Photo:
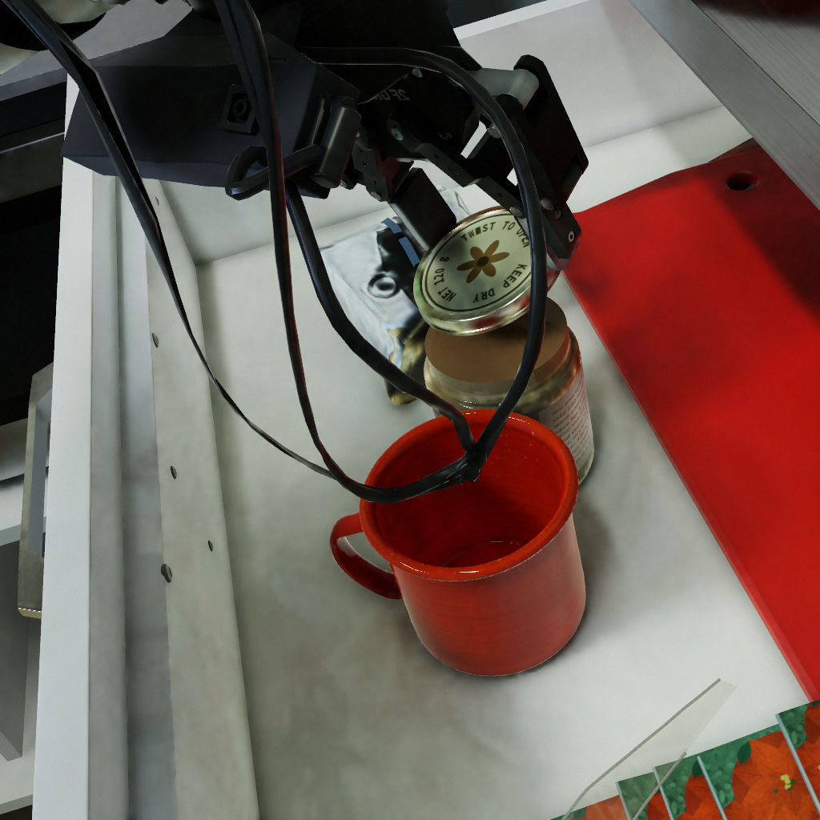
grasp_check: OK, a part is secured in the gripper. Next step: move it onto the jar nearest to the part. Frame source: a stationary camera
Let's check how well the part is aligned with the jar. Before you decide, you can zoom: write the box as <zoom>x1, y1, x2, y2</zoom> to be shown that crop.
<zoom>400, 150, 660, 410</zoom>
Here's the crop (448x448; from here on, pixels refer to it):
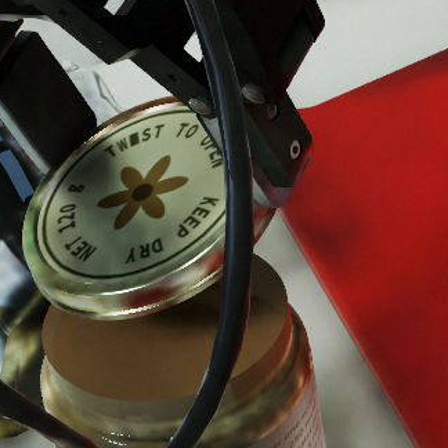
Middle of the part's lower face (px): [155, 212]
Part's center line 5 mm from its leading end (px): [147, 200]
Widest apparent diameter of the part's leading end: 279 px
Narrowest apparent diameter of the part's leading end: 174 px
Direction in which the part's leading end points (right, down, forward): [0.46, 0.58, 0.67]
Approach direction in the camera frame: [0.21, 0.71, 0.67]
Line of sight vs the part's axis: 51.1 degrees
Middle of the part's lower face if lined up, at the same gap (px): [148, 246]
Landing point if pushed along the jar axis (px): [169, 282]

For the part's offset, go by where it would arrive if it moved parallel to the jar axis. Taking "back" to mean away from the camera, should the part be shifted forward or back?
forward

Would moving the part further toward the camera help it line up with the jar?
Yes

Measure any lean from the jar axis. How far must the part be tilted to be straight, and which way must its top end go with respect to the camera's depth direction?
4.1 degrees, top end away from the camera

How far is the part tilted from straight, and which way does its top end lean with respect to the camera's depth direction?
4.1 degrees, top end toward the camera

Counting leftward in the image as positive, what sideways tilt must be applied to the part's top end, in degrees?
-15.7°

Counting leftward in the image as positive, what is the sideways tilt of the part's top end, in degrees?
15.7°
